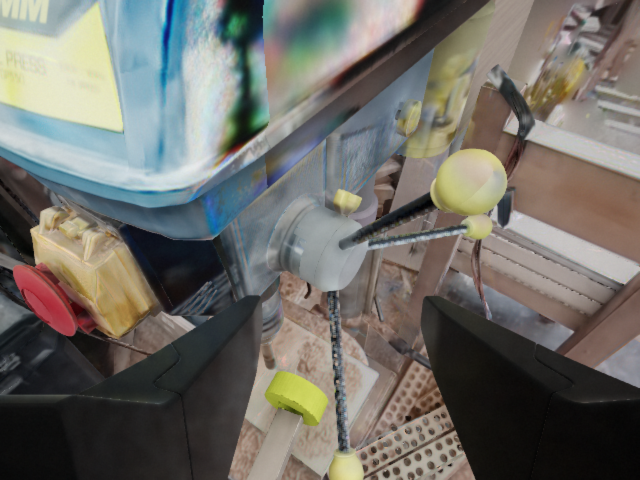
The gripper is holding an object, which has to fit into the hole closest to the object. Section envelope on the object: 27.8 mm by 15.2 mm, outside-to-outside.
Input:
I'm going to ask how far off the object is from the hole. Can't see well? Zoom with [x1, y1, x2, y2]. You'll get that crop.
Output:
[220, 350, 350, 480]
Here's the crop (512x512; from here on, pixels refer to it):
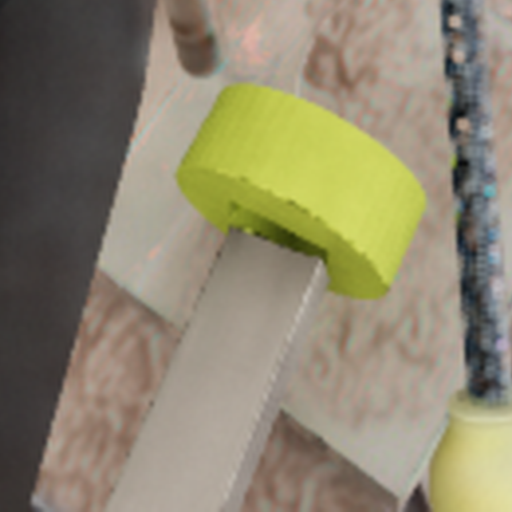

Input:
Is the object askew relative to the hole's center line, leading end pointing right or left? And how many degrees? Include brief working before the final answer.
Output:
Leading end at (280, 252)
50 mm back along its center line: (199, 445)
If it were straight, that would be at (186, 439)
The difference has a component of 13.8 px right
At about 4.0 px/mm, that's 13.8 / 4.0 = 3.4 mm
Its rear end leans asin(3.4 / 50) = 4° that way, so its leading end points left
Final answer: Left, 4 deg

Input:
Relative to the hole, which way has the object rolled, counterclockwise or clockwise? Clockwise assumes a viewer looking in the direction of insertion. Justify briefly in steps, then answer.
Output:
Across its leading end, its midline runs from (235, 236) to (326, 269)
Matched to the hole, that would run from (234, 232) to (327, 273)
So it's rolled about 11° counterclockwise
Final answer: Counterclockwise

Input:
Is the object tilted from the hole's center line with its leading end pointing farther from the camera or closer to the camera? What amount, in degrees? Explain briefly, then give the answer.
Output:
If it were straight, the object would be seen about 76° from end-on
It's seen about 75° from end-on
Its rear end leans 76 - 75 = 1° closer to the camera, so its leading end points farther from the camera
Final answer: Farther, 1 deg

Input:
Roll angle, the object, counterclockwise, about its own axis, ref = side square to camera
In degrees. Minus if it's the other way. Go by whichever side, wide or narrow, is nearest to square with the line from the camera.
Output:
18

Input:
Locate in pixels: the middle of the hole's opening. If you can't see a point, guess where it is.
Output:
(278, 234)

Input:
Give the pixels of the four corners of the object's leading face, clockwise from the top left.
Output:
(229, 225), (322, 259), (330, 280), (240, 247)

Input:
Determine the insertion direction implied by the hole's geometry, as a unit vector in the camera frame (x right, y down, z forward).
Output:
[0.43, -0.68, 0.60]

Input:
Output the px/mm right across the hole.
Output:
3.7

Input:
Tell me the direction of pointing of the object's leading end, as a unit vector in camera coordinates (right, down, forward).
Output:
[0.36, -0.68, 0.63]

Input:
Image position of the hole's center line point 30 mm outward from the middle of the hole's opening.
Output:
(224, 341)

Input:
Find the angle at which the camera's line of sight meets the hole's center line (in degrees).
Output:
76 deg

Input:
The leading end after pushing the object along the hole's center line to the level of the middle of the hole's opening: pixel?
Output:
(286, 239)
